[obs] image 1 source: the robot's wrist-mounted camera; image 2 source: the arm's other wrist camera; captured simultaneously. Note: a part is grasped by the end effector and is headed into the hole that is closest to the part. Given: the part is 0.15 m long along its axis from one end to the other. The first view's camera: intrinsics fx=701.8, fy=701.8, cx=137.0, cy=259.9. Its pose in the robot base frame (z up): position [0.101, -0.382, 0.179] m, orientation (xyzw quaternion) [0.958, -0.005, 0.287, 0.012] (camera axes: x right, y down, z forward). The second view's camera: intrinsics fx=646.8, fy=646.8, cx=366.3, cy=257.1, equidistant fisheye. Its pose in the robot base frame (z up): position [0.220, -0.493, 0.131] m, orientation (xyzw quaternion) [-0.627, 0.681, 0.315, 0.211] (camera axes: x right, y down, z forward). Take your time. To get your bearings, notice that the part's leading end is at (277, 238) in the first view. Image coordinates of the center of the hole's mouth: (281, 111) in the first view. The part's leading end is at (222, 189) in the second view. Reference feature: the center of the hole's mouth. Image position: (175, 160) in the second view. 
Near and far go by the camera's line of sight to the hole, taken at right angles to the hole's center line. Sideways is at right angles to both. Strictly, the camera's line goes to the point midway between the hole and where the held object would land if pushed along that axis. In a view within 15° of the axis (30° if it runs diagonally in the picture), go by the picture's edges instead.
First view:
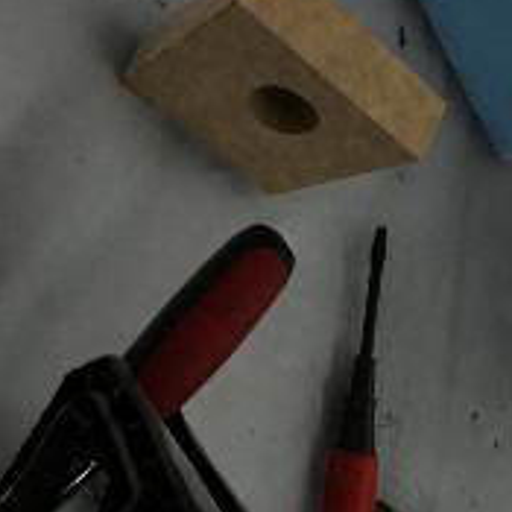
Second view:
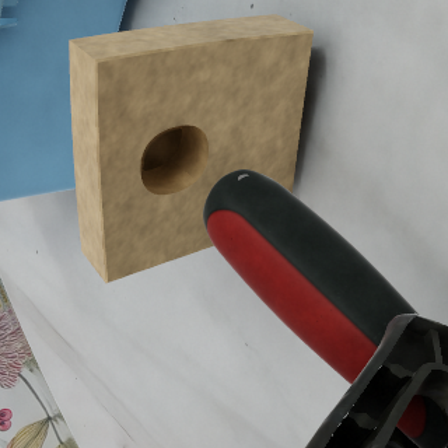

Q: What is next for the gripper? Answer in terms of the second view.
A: Tilt the part's rear end 5° toward the top of the picture and 16° toward the viewer, pivoting on its leading end. Move the part 1.8 mm toward the bottom of the picture and 12.7 mm away from the viewer. Then push it straight in.
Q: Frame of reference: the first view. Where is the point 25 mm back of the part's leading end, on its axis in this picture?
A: (210, 311)
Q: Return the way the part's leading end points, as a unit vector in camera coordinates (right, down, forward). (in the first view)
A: [0.68, -0.69, 0.24]
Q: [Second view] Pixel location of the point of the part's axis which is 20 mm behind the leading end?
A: (284, 253)
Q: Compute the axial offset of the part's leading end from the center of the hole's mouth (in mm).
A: 33.6 mm
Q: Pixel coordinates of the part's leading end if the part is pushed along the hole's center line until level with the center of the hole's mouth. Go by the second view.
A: (149, 129)
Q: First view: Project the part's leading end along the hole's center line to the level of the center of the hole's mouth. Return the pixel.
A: (328, 127)
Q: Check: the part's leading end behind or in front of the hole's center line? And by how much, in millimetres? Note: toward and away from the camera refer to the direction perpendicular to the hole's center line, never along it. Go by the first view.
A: In front, 1.6 mm
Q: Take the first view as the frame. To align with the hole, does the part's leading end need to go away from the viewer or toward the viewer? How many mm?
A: Away, 1.6 mm
